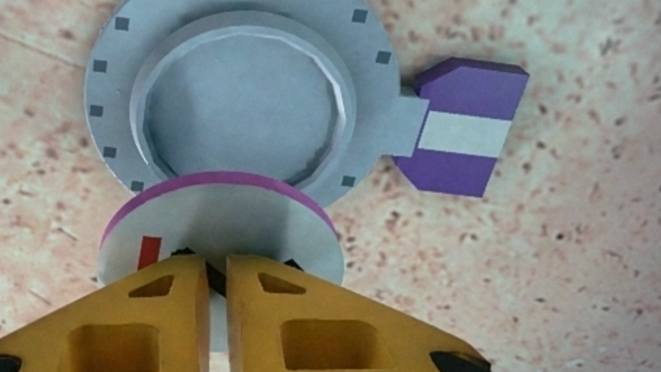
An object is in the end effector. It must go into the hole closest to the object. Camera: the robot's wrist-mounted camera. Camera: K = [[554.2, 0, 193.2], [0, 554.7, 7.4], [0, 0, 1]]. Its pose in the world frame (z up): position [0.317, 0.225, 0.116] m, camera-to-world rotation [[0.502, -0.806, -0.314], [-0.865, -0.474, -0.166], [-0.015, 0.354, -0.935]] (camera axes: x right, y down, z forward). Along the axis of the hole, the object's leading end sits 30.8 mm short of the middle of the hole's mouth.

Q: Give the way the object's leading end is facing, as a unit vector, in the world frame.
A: [0.08, 0.07, -0.99]
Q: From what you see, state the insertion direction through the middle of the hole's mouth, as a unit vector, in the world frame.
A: [0.00, 0.00, -1.00]
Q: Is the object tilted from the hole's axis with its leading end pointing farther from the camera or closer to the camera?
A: Closer
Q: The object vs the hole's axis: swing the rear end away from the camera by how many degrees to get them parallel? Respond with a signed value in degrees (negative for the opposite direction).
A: -6.0
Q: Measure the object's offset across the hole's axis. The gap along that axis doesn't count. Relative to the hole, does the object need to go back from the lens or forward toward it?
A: Forward toward the lens, 6 mm.
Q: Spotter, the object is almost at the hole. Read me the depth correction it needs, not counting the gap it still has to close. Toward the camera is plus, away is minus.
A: +6 mm
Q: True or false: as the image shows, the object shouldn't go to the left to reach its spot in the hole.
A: True
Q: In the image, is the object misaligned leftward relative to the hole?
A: Yes
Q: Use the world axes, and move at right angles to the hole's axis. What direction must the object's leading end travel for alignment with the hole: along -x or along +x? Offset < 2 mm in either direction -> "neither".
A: +x
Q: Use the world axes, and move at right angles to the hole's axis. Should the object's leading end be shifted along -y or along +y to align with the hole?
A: -y
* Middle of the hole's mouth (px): (243, 124)
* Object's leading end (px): (219, 260)
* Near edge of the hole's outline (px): (237, 34)
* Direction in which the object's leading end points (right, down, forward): [0.00, -0.45, 0.89]
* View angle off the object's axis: 51.2°
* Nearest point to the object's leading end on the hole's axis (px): (256, 229)
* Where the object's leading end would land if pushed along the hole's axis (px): (215, 150)
